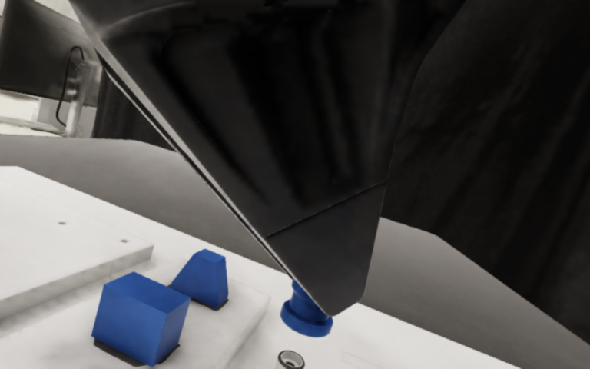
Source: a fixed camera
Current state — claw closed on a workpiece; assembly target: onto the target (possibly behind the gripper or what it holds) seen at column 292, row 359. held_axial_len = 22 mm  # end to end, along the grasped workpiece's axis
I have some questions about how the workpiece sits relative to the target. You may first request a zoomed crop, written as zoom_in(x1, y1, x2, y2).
zoom_in(220, 249, 340, 369)
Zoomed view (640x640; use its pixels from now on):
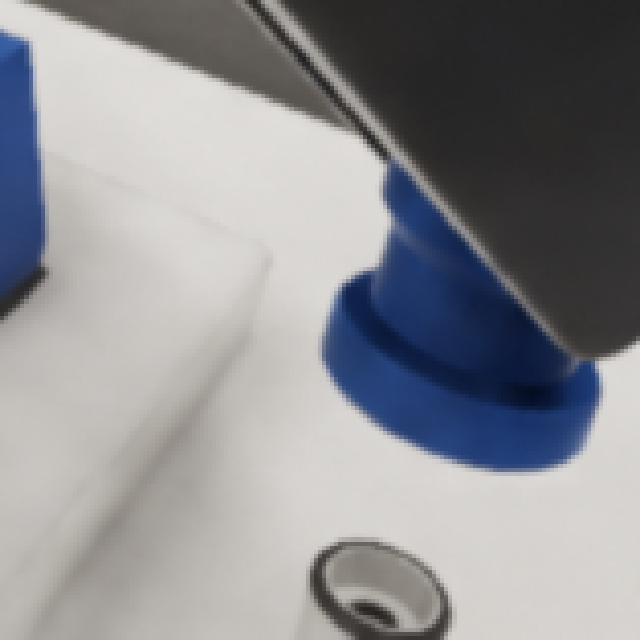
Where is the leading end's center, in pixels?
(451, 393)
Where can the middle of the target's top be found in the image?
(383, 587)
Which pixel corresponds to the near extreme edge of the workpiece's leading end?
(429, 458)
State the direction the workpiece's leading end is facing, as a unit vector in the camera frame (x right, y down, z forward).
[-0.30, 0.95, 0.06]
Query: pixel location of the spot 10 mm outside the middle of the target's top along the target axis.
(437, 427)
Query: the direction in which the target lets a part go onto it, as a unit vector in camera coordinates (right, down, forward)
[-0.30, 0.95, 0.12]
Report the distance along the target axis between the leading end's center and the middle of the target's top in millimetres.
16.1 mm
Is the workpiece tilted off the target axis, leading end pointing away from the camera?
No
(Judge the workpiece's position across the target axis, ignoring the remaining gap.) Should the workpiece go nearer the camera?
No
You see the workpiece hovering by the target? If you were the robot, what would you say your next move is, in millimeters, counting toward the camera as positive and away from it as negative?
-7.5 mm
